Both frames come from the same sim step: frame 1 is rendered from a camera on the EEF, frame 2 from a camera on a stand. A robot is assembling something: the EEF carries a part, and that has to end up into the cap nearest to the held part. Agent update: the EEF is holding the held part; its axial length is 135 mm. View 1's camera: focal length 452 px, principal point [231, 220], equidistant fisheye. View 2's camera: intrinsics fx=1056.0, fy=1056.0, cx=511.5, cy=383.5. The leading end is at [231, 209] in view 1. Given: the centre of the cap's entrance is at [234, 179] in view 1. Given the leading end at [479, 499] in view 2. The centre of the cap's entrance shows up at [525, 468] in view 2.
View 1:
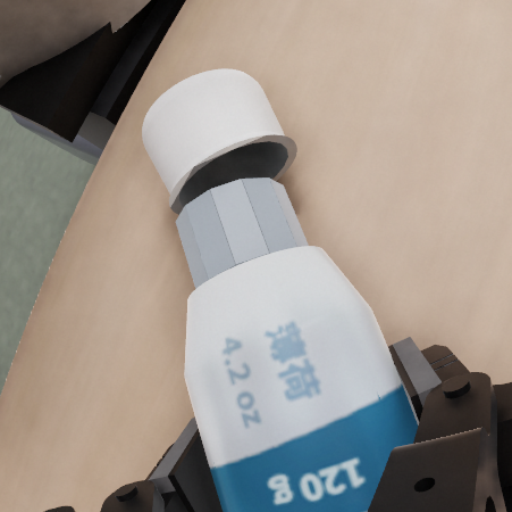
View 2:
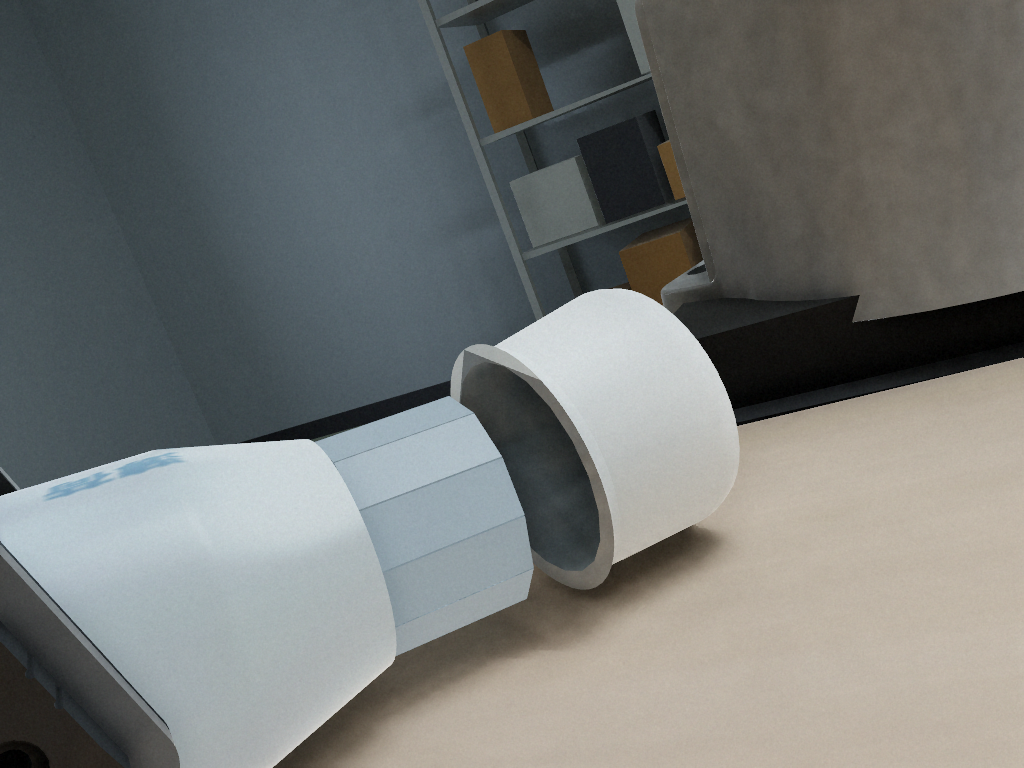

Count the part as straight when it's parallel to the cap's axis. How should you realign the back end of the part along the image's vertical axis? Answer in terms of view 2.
Tilt it down
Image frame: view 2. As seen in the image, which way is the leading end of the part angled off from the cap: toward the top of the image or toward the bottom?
bottom
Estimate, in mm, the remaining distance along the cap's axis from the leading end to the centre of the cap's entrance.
7 mm
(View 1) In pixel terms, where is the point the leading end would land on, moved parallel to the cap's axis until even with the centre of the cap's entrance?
[221, 190]
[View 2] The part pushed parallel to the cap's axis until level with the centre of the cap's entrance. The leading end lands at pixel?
[514, 480]
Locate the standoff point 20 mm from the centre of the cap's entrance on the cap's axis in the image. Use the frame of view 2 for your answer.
[411, 530]
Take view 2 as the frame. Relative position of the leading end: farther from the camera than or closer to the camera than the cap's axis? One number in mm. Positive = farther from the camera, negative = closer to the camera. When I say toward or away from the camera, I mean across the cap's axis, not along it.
+6
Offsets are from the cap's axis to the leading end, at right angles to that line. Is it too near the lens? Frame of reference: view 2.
No
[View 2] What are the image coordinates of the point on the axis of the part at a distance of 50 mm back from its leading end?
[143, 627]
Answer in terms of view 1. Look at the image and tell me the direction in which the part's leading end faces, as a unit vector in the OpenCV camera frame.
[-0.31, -0.86, 0.41]
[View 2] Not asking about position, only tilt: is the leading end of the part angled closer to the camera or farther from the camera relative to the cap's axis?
Closer
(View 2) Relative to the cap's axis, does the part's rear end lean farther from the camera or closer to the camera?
Farther
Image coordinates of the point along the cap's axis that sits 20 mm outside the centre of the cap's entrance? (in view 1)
[265, 240]
